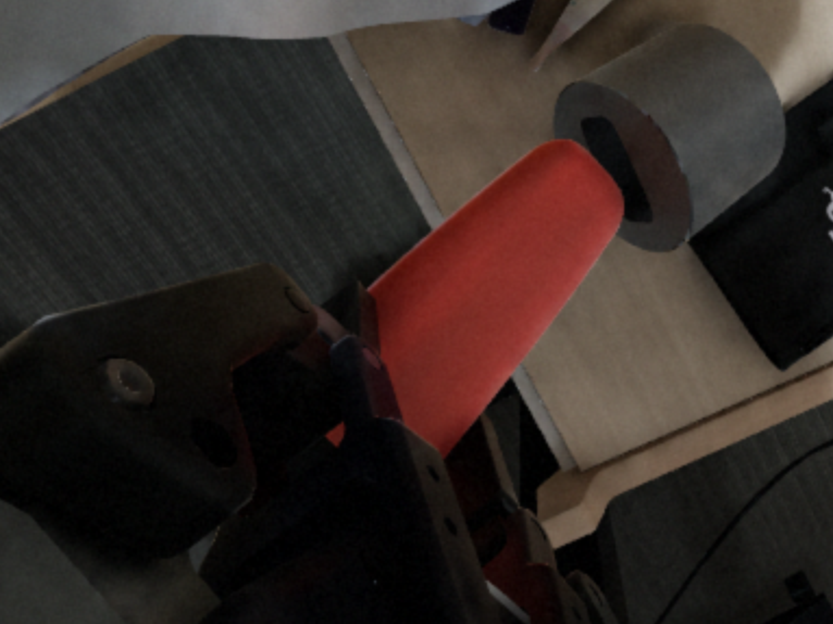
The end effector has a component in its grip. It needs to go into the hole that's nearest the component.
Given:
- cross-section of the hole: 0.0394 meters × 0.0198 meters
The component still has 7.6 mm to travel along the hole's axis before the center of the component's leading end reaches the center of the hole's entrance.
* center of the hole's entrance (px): [616, 171]
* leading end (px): [593, 166]
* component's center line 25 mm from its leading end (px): [545, 219]
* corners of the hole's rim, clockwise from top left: [575, 119], [610, 114], [658, 223], [621, 220]
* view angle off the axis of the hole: 58°
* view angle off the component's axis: 59°
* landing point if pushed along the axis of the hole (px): [610, 155]
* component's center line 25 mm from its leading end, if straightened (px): [533, 206]
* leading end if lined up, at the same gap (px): [599, 182]
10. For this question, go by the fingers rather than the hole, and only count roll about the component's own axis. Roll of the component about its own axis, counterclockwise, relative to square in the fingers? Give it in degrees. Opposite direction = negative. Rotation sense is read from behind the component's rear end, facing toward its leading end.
15
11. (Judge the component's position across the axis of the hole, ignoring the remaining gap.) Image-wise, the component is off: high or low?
High
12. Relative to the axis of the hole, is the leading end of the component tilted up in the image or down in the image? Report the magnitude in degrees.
12° up
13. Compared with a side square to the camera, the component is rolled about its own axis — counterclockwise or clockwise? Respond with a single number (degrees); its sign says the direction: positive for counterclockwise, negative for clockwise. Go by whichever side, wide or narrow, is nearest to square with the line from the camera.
-10
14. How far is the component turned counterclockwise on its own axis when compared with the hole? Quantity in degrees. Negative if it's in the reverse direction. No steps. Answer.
14
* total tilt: 12°
